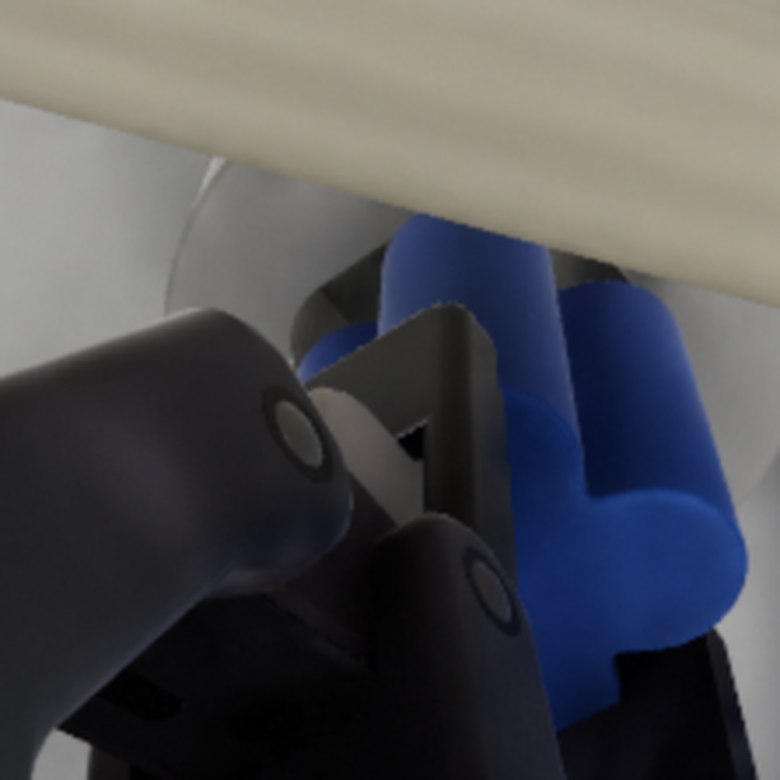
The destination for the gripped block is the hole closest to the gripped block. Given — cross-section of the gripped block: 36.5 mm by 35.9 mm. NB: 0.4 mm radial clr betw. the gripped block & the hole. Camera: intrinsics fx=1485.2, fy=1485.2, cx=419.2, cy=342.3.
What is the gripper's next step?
Roll the gripped block 19.1 deg clockwise, as seen from its back end. Then push it straight in.

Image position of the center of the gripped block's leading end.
(486,370)

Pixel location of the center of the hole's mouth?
(485,359)

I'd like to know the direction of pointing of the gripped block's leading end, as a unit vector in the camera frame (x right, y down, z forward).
[0.01, -0.48, 0.88]

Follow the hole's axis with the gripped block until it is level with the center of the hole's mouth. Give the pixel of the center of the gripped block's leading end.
(486,356)
